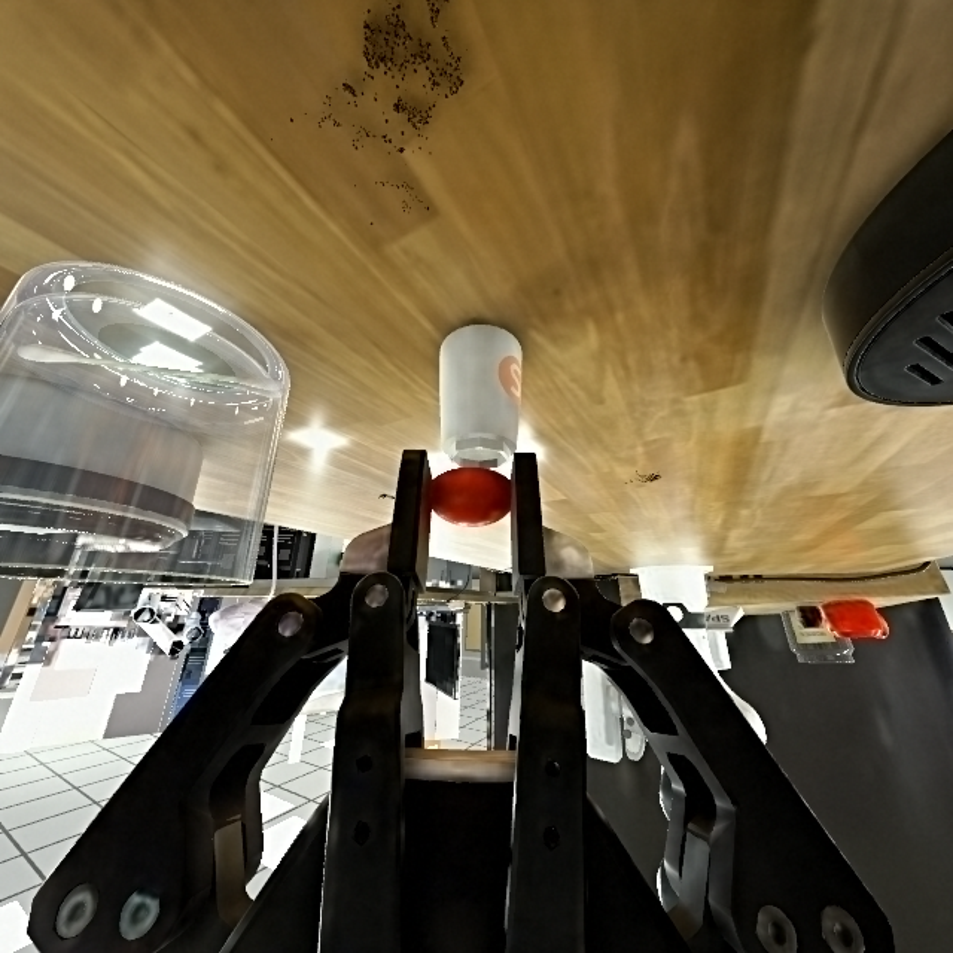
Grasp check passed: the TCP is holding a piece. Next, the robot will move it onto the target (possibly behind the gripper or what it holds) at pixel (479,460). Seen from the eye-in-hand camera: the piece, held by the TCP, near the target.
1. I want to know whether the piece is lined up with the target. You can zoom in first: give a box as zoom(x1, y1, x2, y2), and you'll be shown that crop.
zoom(350, 370, 530, 550)
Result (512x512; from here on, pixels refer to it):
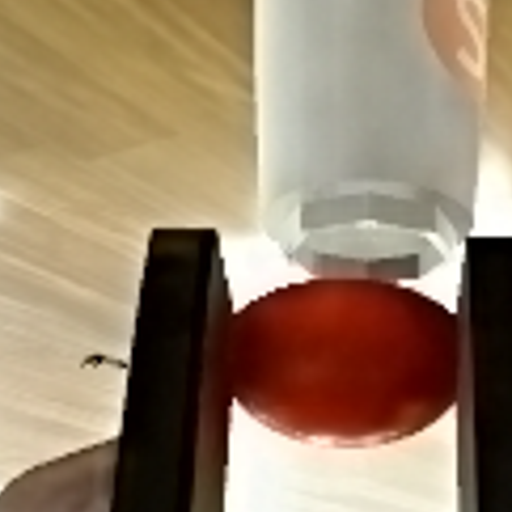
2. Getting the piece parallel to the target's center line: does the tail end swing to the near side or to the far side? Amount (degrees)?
far side, 14°
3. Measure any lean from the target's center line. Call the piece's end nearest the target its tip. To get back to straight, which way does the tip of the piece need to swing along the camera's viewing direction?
Toward the camera
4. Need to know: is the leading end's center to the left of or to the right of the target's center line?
left
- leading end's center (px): (345, 346)
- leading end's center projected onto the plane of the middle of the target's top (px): (348, 230)
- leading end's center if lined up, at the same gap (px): (365, 367)
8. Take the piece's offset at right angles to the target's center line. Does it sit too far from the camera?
No.
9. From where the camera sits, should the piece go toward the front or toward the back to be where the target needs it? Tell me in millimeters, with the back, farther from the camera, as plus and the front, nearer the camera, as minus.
+9.0 mm
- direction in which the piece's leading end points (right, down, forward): [0.01, -0.83, 0.56]
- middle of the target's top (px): (367, 258)
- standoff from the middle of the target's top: 15.1 mm
